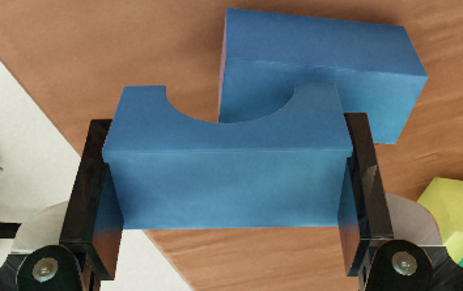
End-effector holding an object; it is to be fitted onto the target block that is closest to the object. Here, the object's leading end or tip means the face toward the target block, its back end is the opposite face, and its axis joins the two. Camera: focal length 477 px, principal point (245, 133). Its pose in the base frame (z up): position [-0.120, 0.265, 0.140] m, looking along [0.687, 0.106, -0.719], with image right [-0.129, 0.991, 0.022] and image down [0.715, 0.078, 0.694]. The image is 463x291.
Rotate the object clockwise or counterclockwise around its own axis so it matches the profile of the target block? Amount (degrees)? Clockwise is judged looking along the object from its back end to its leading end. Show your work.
Across its leading end, its midline runs from (131, 124) to (329, 121)
Matched to the target block, that would run from (130, 113) to (327, 132)
So it's rolled about 8° counterclockwise
=> clockwise, 8°
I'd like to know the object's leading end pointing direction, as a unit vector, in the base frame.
[0.09, 0.02, -1.00]
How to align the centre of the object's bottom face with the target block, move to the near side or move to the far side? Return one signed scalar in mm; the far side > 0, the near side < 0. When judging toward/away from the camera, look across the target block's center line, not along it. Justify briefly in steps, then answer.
Leading end at (230, 123), target block at (318, 105)
Gap along the axis ≈ 4.0 mm
Pushed straight on, it lands at (230, 114)
Its miss has a component of 0.2 px to the far side
Scale that way ≈ 2.44 px/mm
Offset = 0.2 / 2.44 = 0.1 mm
=> -0.1
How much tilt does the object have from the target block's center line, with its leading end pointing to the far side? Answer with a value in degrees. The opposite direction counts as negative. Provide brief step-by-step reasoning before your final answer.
If it were straight, the object would be seen about 43° from end-on
It's seen about 38° from end-on
Its back end leans 43 - 38 = 5° to the near side, so its leading end points to the far side
=> 5
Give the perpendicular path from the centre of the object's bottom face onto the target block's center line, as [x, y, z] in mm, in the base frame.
[-6.7, 26.3, 0.0]
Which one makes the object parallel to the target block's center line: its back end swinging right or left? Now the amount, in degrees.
0°
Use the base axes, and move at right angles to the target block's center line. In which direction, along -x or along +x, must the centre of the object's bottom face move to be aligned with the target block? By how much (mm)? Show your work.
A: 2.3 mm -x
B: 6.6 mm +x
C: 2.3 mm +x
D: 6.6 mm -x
Move right ≈ 27.1 mm, along [-0.24, 0.97, 0.00]
Move to the far side ≈ -0.1 mm, along [0.97, 0.24, 0.00]
x: 27.1 × -0.24 + -0.1 × 0.97 = -6.6 mm
=> D
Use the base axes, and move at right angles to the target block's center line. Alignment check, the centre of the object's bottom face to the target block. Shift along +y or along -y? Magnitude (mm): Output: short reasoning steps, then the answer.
Move right ≈ 27.1 mm, along [-0.24, 0.97, 0.00]
Move to the far side ≈ -0.1 mm, along [0.97, 0.24, 0.00]
y: 27.1 × 0.97 + -0.1 × 0.24 = 26.3 mm
=> +y, 26.3 mm
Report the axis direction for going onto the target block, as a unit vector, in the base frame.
[0.00, 0.00, -1.00]
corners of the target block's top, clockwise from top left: (225, 56), (430, 76), (396, 145), (215, 131)
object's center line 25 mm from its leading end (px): (229, 181)
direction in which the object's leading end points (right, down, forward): [-0.01, -0.63, 0.78]
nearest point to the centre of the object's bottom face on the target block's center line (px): (320, 113)
